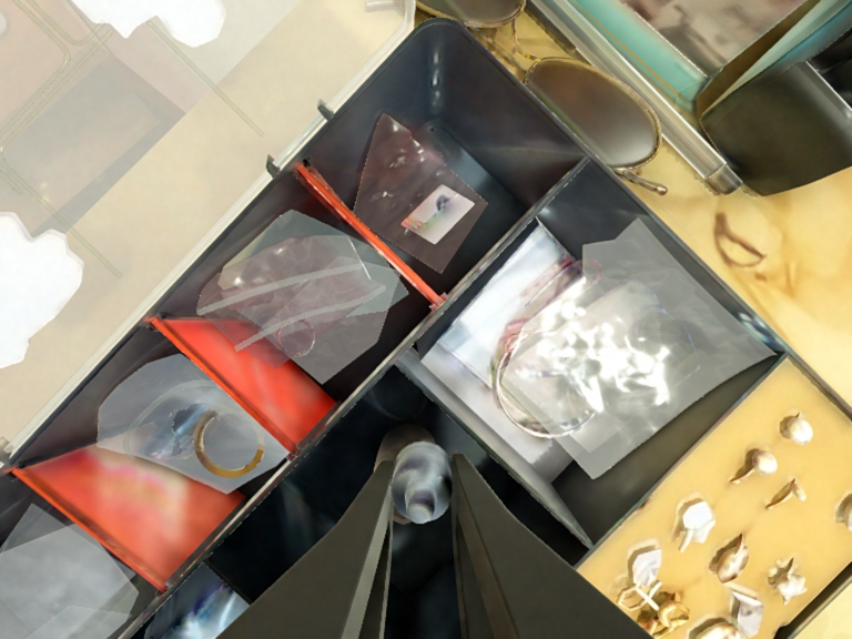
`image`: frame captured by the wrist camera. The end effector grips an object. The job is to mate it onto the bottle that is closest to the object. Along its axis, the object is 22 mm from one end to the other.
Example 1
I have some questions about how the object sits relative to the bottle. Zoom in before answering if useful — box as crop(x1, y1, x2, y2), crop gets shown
crop(320, 370, 520, 570)
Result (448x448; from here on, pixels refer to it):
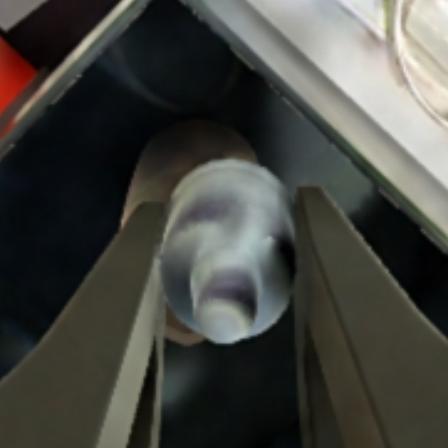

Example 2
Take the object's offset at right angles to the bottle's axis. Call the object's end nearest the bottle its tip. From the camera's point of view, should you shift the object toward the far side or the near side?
The far side

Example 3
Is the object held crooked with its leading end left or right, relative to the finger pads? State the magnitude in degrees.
2 degrees right

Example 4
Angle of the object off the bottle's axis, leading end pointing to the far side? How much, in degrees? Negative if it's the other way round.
0

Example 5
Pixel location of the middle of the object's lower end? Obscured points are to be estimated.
(232, 224)

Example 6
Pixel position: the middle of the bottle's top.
(187, 295)

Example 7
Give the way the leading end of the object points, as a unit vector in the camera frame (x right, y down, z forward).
[0.02, -0.04, 1.00]

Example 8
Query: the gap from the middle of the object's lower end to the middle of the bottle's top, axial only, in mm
1

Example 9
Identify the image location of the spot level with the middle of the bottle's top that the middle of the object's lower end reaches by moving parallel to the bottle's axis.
(232, 221)

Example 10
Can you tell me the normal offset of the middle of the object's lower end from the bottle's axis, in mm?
11
